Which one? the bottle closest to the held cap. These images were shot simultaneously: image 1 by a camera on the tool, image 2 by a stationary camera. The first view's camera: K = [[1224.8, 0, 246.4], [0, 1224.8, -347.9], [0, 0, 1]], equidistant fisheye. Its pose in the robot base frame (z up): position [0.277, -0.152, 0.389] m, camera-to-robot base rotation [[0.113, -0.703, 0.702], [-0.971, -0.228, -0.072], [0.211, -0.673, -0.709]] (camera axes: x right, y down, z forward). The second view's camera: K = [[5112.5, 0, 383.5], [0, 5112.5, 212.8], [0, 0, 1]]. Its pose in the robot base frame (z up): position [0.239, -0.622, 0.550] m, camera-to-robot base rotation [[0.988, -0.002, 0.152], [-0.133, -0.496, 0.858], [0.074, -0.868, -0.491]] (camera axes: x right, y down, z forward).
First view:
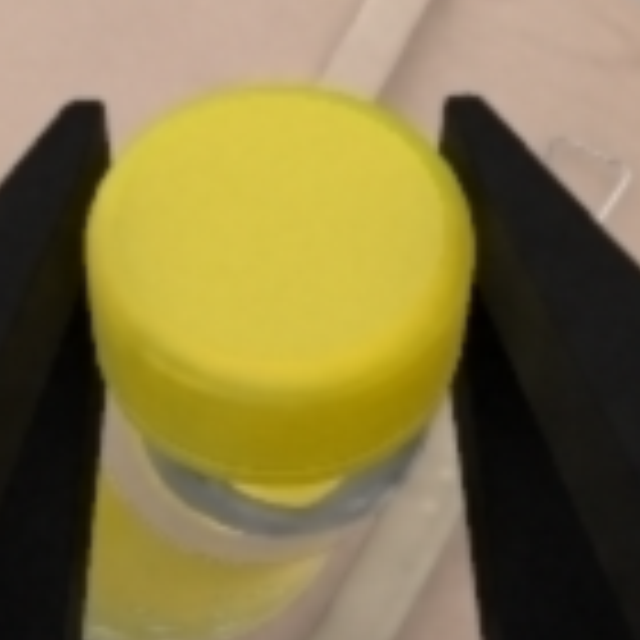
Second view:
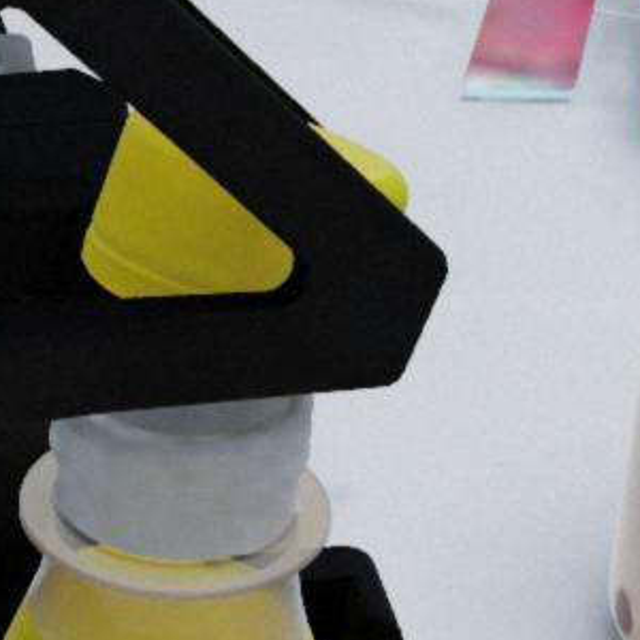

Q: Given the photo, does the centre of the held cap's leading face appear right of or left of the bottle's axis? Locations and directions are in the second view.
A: Right
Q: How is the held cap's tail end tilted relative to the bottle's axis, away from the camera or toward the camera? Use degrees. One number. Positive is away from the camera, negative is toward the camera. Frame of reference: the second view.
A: 16.3
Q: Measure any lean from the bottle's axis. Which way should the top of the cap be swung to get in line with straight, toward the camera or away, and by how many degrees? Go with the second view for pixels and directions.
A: Toward the camera, 16.3°
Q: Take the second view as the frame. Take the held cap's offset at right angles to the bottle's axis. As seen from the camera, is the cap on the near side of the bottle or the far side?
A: far
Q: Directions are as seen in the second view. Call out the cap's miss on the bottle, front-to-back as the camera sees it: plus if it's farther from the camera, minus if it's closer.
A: +4 mm
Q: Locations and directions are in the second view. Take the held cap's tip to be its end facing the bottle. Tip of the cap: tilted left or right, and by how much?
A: Left by 12.4°
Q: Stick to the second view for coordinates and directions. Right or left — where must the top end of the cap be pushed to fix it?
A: It must be pushed to the left.
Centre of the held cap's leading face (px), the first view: x=278, y=328
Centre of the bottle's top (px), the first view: x=297, y=392
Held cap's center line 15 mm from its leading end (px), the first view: x=280, y=240
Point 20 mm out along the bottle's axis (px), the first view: x=363, y=352
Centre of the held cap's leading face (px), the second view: x=225, y=302
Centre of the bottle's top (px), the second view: x=184, y=376
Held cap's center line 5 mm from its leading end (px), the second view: x=239, y=256
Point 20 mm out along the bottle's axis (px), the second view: x=195, y=206
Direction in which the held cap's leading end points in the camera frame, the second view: [-0.28, 0.93, 0.21]
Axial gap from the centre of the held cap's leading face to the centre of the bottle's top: 7 mm
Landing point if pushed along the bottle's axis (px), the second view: x=221, y=356
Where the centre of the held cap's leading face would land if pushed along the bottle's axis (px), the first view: x=261, y=342
